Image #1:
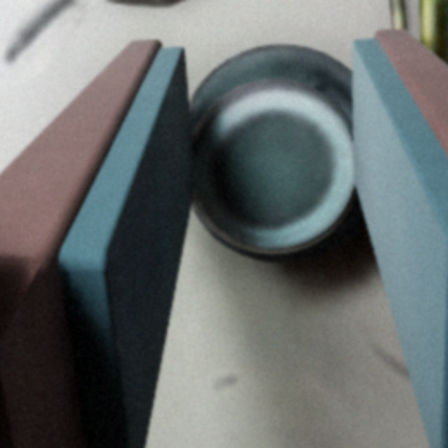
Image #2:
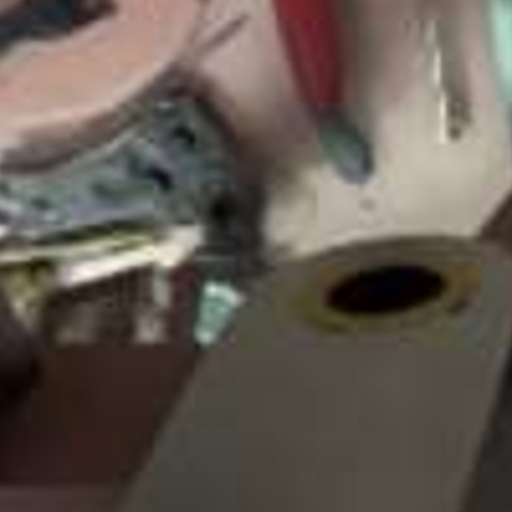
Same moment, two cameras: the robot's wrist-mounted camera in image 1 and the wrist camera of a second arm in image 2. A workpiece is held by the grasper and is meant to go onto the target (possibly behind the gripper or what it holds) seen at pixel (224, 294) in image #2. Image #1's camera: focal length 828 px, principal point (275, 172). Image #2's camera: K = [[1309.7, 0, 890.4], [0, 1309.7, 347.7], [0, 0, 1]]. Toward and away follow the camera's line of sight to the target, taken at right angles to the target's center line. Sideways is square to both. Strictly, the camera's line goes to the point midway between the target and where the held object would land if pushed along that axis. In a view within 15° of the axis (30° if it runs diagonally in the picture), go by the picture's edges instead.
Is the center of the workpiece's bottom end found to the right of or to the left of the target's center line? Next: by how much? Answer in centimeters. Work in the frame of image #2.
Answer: Right, 0.12 cm
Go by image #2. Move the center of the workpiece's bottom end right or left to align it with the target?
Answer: Left
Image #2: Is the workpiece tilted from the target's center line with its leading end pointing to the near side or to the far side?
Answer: Far side
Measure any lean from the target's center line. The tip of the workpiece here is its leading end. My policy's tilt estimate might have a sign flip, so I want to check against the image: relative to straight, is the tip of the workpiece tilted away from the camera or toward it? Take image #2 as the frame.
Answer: The tip is tilted away from the camera.
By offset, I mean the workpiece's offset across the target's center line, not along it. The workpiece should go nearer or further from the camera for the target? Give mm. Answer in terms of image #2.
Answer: Further, 1.1 mm.
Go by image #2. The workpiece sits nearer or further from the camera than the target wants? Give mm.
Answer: Nearer, 1.1 mm.
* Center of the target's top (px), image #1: (280, 154)
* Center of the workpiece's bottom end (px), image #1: (274, 165)
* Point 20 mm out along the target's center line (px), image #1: (270, 154)
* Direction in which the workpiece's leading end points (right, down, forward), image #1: [-0.01, -0.14, 0.99]
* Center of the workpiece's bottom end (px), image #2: (217, 310)
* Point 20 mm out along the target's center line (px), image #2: (199, 327)
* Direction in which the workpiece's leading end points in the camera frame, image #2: [-0.13, -0.48, 0.87]
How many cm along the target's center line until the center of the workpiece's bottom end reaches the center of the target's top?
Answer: Unclear at this size: roughly 0.10 to 4.90 cm. A closer look would settle it.
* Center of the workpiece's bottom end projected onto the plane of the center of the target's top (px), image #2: (229, 293)
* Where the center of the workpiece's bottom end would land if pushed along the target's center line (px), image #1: (278, 164)
